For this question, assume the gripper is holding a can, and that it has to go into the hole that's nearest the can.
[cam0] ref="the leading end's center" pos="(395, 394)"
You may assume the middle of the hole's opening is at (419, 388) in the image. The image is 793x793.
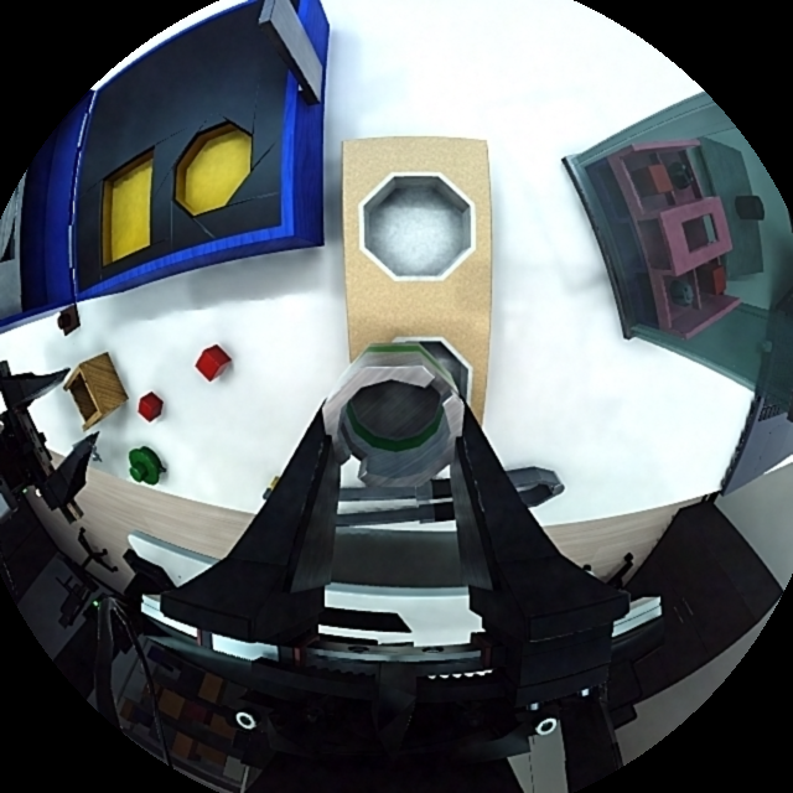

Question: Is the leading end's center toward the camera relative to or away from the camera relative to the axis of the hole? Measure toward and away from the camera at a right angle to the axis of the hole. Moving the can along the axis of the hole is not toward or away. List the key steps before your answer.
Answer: Leading end at (395, 394), hole at (419, 388)
Gap along the axis ≈ 18.0 mm
Pushed straight in, it lands at (397, 379)
Its miss has a component of 9.6 px toward the camera
Scale that way ≈ 2.11 px/mm
Offset = 9.6 / 2.11 = 4.5 mm
Final answer: toward
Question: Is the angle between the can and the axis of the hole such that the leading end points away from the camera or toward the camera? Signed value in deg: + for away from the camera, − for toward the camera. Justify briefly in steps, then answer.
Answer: If it were straight, the can would be seen about 23° from end-on
It's seen about 23° from end-on
Its tail end leans 23 - 23 = 0°
Final answer: 0
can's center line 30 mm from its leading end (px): (393, 433)
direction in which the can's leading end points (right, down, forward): [0.02, -0.39, 0.92]
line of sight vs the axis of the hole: 21°
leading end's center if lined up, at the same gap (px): (421, 405)
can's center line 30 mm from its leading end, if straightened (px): (392, 433)
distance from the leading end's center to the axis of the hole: 10.9 mm
